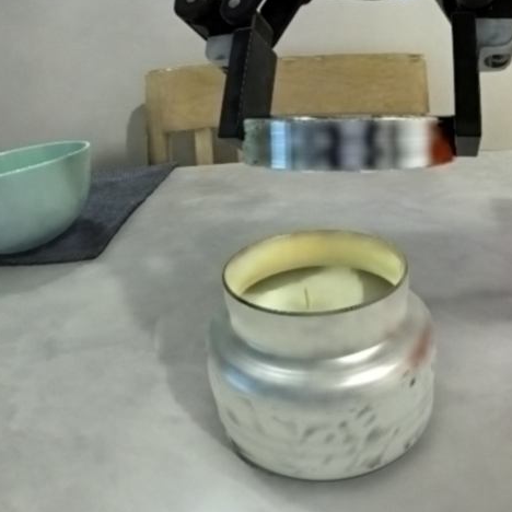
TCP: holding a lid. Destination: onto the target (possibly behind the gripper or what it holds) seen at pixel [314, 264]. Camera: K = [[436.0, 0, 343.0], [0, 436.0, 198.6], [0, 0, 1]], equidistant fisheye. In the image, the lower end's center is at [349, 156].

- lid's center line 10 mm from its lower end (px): [349, 123]
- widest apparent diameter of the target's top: 188 px
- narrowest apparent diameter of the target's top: 84 px
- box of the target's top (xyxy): [221, 229, 408, 313]
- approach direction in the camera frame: [0.04, 0.95, 0.30]
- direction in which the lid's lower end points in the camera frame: [0.02, 0.98, 0.21]
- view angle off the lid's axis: 83 deg
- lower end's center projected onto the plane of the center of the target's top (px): [352, 257]
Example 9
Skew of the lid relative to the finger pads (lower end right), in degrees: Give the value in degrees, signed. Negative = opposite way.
-1
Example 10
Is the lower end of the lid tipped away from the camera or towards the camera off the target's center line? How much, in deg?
towards, 5 deg
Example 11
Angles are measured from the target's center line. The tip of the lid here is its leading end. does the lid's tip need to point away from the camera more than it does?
yes
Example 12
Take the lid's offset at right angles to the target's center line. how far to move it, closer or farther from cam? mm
closer, 4 mm
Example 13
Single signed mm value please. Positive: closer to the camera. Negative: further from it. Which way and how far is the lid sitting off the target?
-4
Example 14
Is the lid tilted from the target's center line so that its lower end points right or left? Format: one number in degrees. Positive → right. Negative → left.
-1
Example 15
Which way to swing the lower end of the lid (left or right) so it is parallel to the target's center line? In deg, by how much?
right, 1 deg
